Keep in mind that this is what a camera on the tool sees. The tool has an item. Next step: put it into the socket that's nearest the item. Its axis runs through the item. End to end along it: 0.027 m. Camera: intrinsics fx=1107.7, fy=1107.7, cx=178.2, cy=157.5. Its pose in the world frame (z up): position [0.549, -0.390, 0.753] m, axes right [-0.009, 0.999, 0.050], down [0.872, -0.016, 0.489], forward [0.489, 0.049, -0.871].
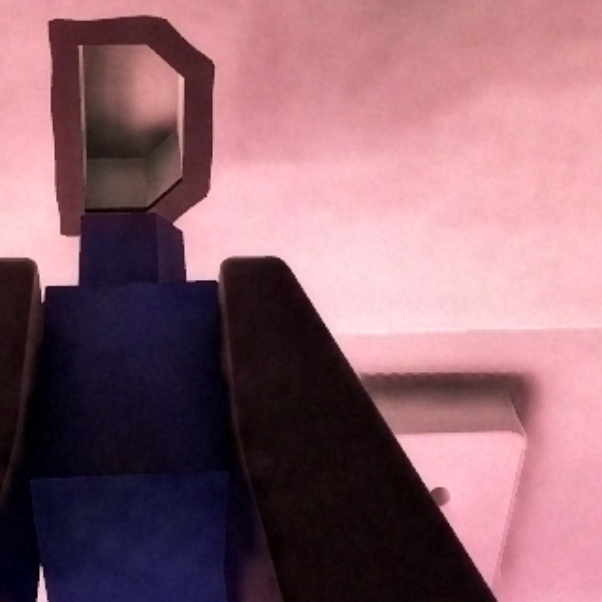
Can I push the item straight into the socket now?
Not yet. Swing the item's back end 7.5 deg nearer to the camera, pivoting on its leading end. Move the item 4.3 mm nearer to the camera. Then push it straight in.

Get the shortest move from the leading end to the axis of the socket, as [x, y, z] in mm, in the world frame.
[-4.3, 0.1, 0.0]

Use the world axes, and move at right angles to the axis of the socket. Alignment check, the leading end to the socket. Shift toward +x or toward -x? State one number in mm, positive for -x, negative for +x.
4.3

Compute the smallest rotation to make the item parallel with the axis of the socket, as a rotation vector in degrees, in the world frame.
[-1, -7, 0]

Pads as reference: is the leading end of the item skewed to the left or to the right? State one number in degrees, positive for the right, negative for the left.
-0.2

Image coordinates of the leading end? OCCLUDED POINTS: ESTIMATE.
(136, 291)

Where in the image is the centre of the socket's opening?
(132, 131)

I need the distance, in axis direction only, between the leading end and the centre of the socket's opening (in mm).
20.1 mm

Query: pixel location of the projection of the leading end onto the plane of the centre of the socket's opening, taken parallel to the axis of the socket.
(132, 170)

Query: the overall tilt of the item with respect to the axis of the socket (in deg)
7.5 deg
